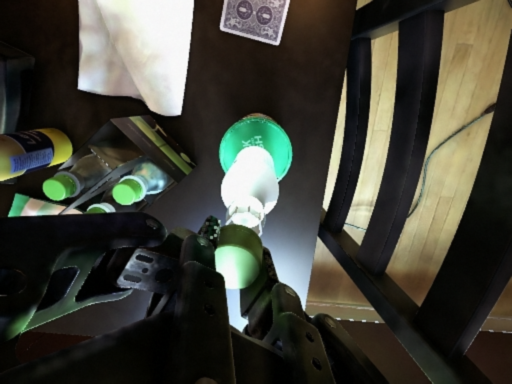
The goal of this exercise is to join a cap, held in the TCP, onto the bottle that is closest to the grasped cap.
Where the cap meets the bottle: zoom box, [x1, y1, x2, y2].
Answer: [180, 170, 290, 280]
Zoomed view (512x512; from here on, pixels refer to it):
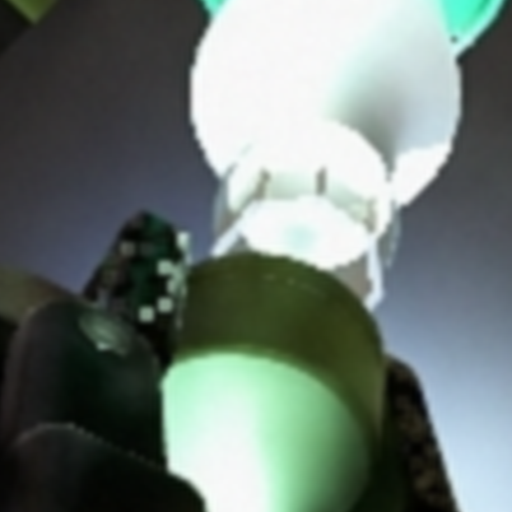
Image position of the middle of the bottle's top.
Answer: (297, 274)
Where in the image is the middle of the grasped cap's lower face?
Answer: (260, 357)
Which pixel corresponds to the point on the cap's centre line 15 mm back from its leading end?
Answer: (242, 450)
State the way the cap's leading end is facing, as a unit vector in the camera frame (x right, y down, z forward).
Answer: [0.05, -0.42, 0.91]
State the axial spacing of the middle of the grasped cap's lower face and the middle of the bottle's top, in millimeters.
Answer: 21 mm
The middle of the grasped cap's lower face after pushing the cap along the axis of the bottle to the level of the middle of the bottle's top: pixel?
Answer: (277, 270)
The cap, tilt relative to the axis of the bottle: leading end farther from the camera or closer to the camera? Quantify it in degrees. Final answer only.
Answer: Closer, 5°
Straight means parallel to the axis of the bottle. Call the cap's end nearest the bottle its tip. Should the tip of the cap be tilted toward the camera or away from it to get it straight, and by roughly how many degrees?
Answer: Away from the camera, 5°
